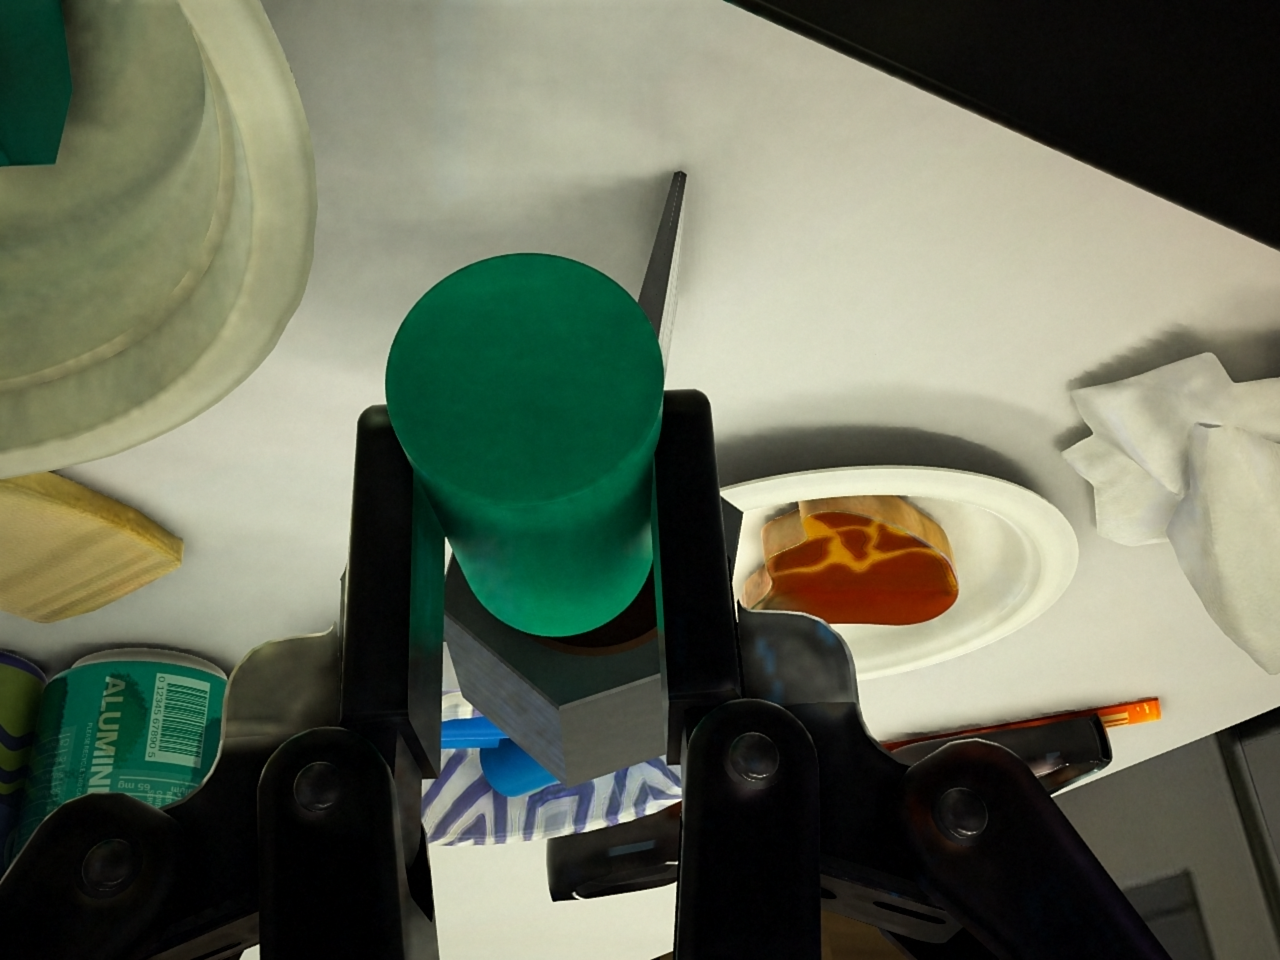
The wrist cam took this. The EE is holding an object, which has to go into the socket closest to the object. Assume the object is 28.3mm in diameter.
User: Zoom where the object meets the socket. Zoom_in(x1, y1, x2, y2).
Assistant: zoom_in(170, 90, 900, 820)
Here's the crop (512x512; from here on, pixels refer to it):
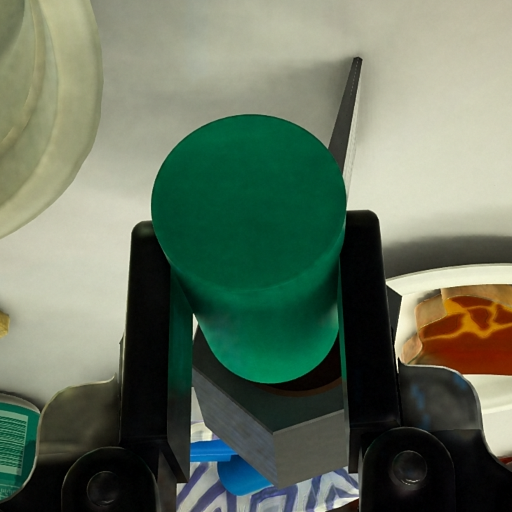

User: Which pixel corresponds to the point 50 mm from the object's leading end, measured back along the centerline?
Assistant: [253, 224]

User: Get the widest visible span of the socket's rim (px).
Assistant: 137 px

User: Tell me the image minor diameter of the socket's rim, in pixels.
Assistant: 122 px

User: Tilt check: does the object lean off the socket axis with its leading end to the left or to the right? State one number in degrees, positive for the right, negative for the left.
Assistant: 1

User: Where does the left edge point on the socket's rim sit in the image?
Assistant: [228, 331]

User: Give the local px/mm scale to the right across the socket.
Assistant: 4.5

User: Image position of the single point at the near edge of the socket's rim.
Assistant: [301, 391]

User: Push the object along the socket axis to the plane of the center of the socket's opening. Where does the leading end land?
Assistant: [273, 342]

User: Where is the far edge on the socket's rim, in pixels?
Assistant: [293, 268]

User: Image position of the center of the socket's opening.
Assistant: [297, 327]

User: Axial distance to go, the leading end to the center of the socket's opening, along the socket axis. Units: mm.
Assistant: 12.3 mm

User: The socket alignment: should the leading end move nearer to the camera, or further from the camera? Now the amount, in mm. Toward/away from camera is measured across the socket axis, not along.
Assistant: Further, 3.5 mm

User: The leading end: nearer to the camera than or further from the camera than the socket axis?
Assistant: Nearer

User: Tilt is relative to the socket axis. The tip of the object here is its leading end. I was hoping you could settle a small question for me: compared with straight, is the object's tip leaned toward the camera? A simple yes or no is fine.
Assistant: No

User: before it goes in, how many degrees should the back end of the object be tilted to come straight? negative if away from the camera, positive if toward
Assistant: -11°

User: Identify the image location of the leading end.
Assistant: [271, 317]

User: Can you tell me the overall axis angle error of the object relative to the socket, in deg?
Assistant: 11 degrees
